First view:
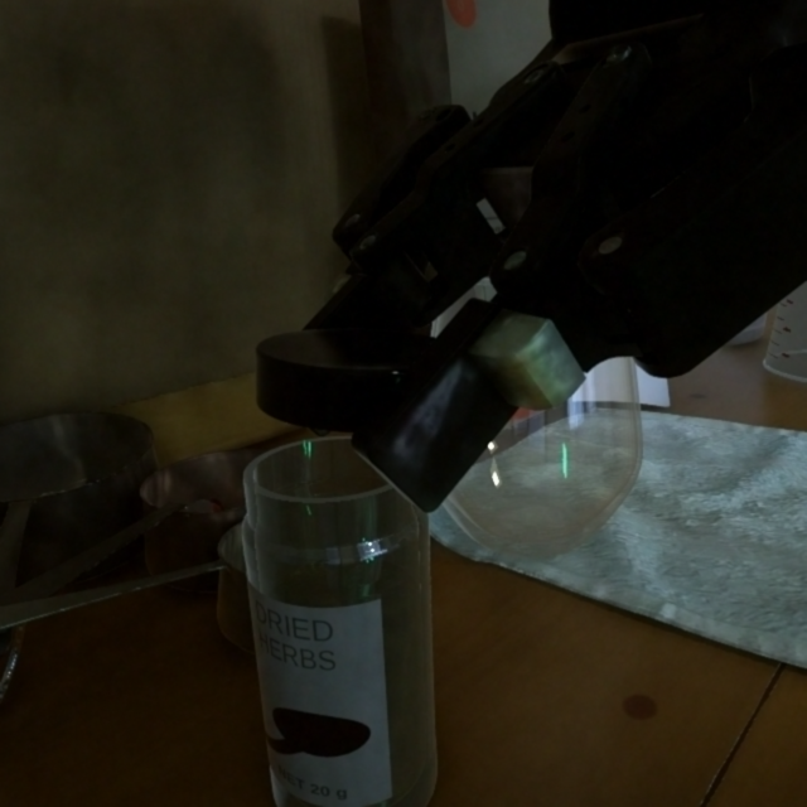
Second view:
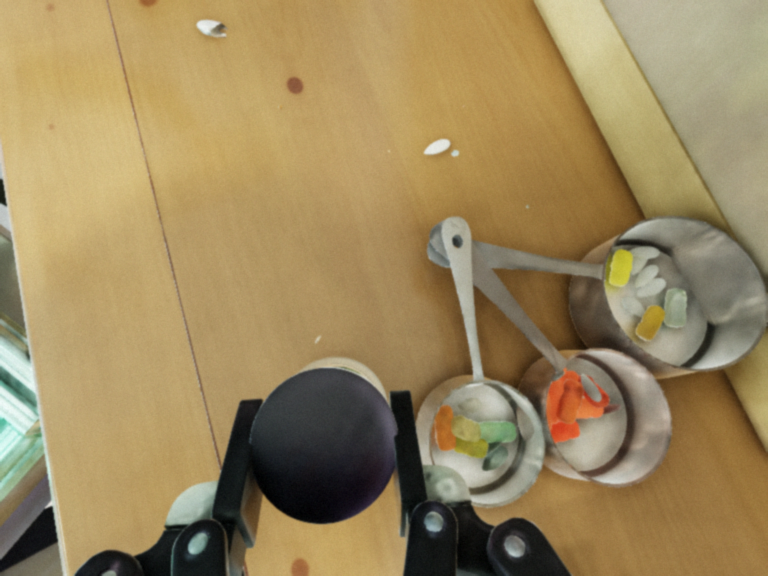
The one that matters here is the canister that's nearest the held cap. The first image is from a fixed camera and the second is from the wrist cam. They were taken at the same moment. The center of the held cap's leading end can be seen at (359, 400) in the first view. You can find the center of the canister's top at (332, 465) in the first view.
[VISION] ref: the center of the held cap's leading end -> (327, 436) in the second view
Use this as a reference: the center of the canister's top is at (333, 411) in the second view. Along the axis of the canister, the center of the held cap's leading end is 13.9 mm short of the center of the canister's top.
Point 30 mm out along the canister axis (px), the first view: (322, 330)
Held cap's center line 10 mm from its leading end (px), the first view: (360, 355)
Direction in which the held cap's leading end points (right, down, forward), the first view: [-0.04, 0.96, 0.28]
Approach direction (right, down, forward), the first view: [0.04, 0.96, 0.29]
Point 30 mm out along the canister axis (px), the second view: (330, 416)
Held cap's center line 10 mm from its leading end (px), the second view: (325, 442)
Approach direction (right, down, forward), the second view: [-0.08, 0.25, 0.96]
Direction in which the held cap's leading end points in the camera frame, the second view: [-0.05, 0.18, 0.98]
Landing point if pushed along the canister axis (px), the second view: (329, 432)
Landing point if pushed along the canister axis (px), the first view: (363, 460)
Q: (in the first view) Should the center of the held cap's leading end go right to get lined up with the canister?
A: No
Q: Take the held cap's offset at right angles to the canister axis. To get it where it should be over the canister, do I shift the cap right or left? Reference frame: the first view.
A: left
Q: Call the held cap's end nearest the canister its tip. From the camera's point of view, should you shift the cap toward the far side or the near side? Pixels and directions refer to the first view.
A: The near side
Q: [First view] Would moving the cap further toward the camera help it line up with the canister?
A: Yes
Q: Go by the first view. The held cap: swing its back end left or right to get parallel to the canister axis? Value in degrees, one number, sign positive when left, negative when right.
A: 5
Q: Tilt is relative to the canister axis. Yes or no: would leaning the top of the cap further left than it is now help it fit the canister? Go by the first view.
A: yes
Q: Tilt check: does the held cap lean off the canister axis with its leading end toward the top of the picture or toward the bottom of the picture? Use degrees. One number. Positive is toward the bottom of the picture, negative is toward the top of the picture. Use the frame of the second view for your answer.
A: -4
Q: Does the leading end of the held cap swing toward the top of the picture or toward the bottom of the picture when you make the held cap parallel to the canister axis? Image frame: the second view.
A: Down
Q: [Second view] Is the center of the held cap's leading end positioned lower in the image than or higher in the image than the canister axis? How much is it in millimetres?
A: Lower, 7.0 mm
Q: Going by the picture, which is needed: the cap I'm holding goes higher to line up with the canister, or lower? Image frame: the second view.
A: higher
